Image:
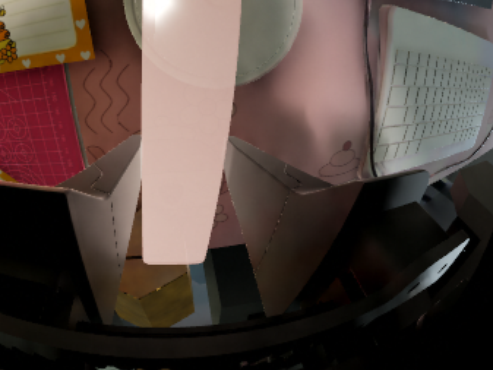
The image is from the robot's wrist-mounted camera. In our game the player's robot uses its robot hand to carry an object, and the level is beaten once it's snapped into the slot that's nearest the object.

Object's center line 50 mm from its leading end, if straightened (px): [158, 198]

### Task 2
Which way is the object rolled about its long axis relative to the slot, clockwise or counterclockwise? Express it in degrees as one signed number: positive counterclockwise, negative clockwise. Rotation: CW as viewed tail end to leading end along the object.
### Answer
+1

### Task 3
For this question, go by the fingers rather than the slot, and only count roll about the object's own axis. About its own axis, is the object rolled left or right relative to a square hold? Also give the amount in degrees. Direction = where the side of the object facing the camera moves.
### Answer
Right, 1 degree

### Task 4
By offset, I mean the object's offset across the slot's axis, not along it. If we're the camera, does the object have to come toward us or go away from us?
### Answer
away from us

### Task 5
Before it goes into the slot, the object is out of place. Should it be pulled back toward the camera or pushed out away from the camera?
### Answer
Pushed out
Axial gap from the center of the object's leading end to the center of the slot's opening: 3.0 mm
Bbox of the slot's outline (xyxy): [113, 252, 170, 260]
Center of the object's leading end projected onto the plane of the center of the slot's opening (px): [174, 266]
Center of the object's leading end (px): [173, 263]

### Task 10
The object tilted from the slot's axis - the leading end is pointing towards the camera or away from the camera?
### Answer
Away
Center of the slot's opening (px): [141, 257]
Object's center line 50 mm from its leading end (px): [180, 198]
